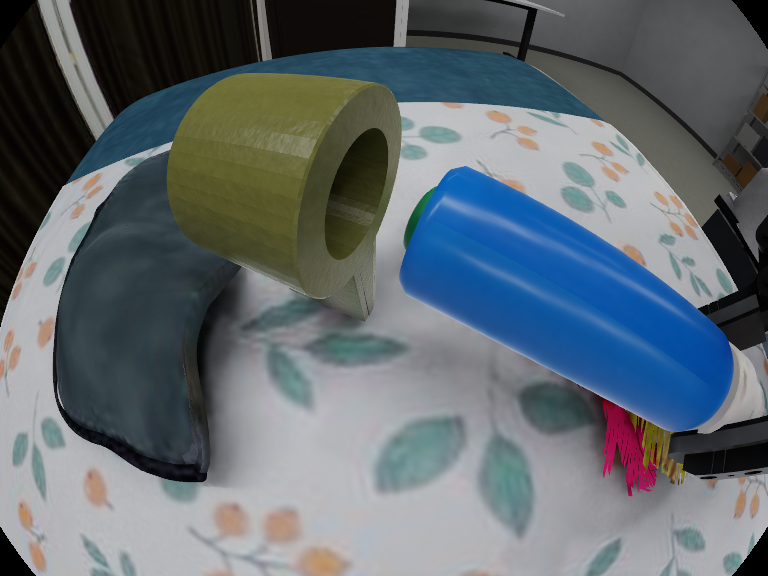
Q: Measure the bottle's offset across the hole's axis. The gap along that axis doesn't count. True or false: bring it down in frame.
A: False
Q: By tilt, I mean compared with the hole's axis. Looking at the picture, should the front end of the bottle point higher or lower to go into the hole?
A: lower
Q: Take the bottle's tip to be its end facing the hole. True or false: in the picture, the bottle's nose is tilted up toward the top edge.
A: True
